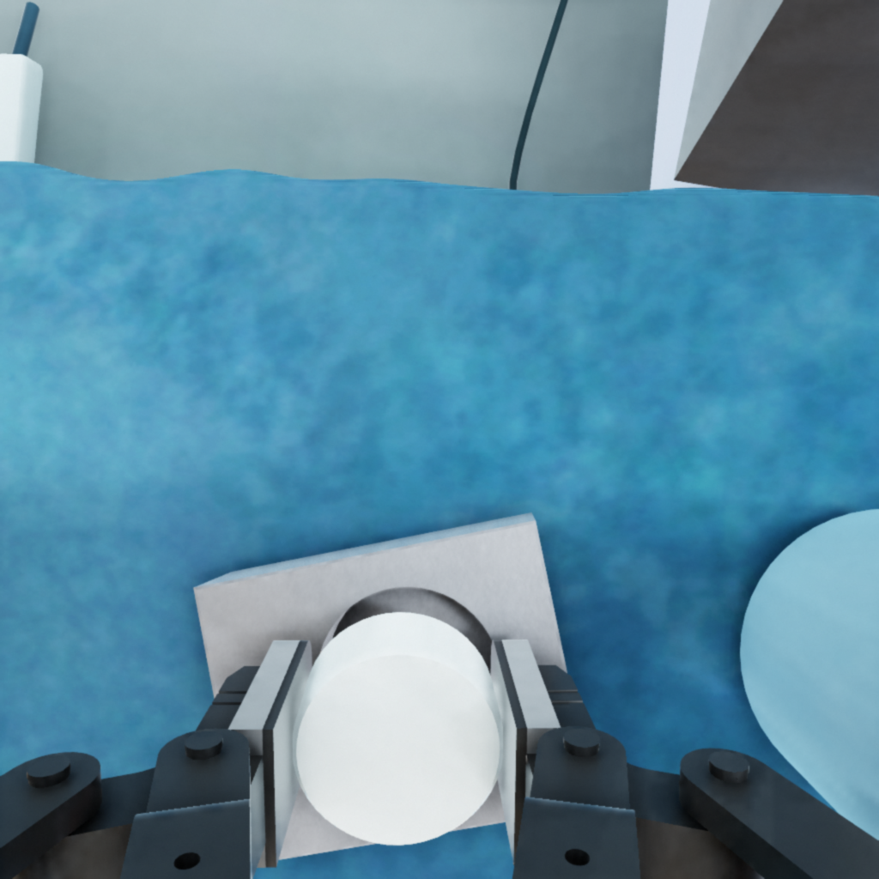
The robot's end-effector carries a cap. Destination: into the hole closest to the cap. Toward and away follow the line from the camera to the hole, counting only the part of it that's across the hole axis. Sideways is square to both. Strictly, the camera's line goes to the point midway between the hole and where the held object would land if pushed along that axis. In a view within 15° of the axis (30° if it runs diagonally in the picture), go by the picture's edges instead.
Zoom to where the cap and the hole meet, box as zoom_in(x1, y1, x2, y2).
zoom_in(250, 499, 630, 879)
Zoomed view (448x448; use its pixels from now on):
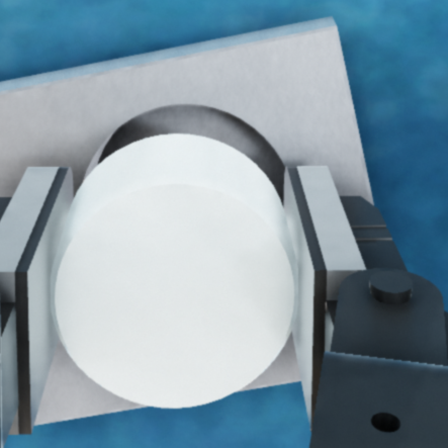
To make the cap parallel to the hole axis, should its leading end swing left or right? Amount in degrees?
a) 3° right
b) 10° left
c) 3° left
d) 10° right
d
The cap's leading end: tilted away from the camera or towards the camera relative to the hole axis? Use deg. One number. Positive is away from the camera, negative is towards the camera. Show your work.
Leading end at [176, 240]
10 mm back along its center line: [176, 272]
If it were straight, that would be at [167, 262]
The difference has a component of 6.5 px away from the camera
At about 6.63 px/mm, that's 6.5 / 6.63 = 1.0 mm
Its back end leans asin(1.0 / 10) = 6° that way, so its leading end points towards the camera
=> -6
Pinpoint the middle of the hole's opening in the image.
[186, 214]
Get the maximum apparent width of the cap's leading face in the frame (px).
224 px
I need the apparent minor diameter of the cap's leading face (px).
209 px
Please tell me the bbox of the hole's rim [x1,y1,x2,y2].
[79, 104, 296, 325]
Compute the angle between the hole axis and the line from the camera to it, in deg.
18°
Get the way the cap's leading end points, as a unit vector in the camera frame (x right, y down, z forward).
[-0.04, -0.13, 0.99]
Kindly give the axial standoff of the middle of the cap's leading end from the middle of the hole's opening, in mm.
12.7 mm
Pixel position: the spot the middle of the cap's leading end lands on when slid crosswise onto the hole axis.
[177, 237]
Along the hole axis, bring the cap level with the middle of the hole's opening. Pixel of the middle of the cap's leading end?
[186, 217]
